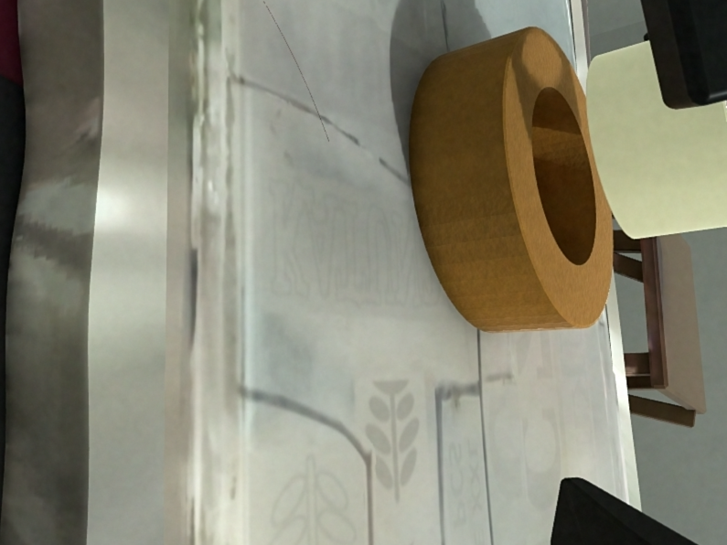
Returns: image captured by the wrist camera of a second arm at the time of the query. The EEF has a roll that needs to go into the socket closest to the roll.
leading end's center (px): [617, 146]
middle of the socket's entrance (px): [566, 175]
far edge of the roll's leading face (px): [639, 143]
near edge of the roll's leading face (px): [592, 150]
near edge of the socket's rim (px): [536, 182]
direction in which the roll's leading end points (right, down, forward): [-0.75, 0.16, 0.64]
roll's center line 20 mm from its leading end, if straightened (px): [666, 137]
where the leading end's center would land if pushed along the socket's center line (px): [562, 157]
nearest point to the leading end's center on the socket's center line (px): [622, 165]
